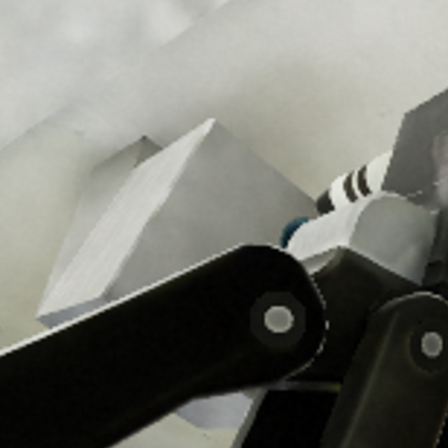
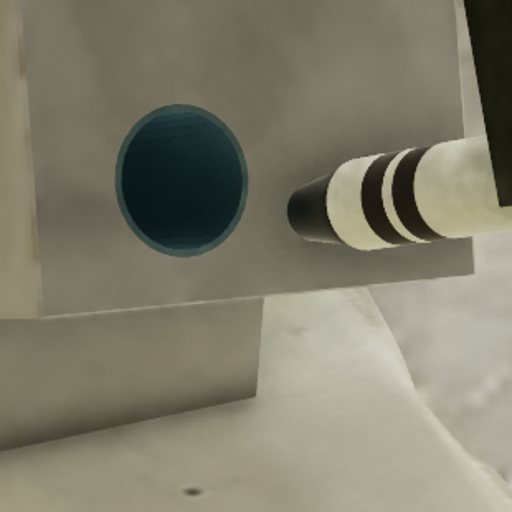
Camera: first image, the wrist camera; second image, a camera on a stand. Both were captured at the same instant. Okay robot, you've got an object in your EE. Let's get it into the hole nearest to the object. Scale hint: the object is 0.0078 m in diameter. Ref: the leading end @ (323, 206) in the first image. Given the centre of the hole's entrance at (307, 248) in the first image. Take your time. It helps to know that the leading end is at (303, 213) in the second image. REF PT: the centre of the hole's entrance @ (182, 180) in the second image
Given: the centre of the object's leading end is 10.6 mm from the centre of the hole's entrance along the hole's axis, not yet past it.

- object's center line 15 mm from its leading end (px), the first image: (365, 187)
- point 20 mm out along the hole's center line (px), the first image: (368, 227)
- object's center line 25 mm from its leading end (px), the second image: (487, 184)
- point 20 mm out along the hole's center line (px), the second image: (300, 169)
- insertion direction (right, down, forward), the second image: [-0.53, 0.04, 0.85]
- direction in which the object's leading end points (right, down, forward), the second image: [-0.58, 0.10, 0.81]
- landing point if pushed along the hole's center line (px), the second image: (241, 217)
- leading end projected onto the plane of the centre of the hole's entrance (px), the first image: (293, 219)
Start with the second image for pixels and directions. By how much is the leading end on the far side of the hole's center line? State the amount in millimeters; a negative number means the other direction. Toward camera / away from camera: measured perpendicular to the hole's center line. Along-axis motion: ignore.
5.9
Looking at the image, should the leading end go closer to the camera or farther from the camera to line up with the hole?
closer
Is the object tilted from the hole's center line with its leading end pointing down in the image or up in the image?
down
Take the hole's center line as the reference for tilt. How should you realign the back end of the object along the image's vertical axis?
Tilt it down
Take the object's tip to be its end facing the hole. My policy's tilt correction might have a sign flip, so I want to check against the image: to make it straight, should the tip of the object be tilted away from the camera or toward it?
The tip should be tilted away from the camera.
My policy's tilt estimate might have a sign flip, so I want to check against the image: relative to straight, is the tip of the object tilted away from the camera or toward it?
The tip is tilted toward the camera.
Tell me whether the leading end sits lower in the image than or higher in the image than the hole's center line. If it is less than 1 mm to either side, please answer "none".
lower
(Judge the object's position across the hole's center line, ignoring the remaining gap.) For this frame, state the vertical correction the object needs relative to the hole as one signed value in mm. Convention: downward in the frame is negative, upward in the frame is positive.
+3.8 mm
